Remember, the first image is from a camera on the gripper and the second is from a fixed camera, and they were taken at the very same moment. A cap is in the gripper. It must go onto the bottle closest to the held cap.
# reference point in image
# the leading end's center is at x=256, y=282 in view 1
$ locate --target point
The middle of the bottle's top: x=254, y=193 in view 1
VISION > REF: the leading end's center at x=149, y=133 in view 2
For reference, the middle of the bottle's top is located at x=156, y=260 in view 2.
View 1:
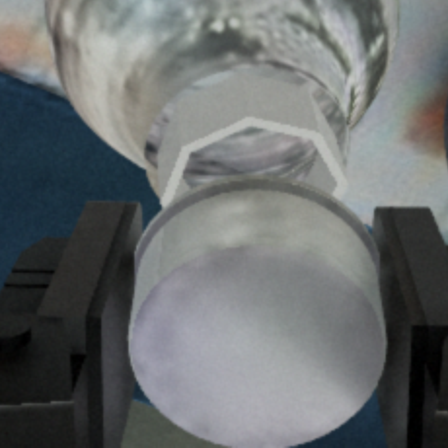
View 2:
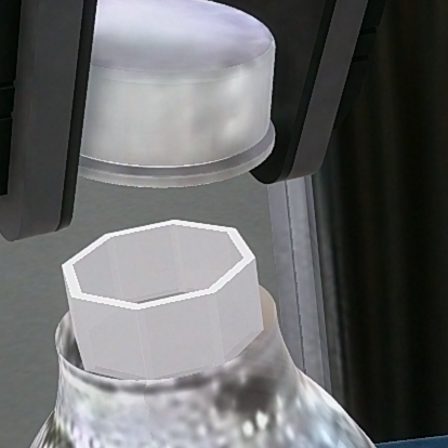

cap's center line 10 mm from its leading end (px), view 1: x=256, y=331
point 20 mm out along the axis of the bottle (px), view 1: x=273, y=296
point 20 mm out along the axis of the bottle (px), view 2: x=134, y=117
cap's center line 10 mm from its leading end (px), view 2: x=153, y=58
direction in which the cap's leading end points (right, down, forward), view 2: [-0.06, 0.90, 0.43]
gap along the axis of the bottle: 17.4 mm
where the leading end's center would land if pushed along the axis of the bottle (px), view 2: x=168, y=256
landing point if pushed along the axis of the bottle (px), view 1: x=241, y=193
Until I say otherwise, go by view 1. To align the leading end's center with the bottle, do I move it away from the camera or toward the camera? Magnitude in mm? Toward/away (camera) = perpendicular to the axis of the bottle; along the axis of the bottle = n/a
0.3 mm away
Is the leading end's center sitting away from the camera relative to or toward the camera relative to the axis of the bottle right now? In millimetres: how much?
0.3 mm toward
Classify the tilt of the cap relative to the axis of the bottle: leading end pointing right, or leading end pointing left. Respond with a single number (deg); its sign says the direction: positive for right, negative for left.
6
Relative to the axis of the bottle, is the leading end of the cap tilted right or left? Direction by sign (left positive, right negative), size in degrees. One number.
-6
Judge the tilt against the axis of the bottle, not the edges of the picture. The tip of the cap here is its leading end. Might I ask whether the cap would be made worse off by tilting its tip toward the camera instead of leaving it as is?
No
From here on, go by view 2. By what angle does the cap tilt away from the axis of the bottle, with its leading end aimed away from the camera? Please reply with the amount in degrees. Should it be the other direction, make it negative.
5
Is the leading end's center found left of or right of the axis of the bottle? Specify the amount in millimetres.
1.6 mm right
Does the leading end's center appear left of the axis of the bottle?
no
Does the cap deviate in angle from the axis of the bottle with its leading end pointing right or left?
left
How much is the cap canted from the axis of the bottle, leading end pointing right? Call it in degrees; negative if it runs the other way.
-10
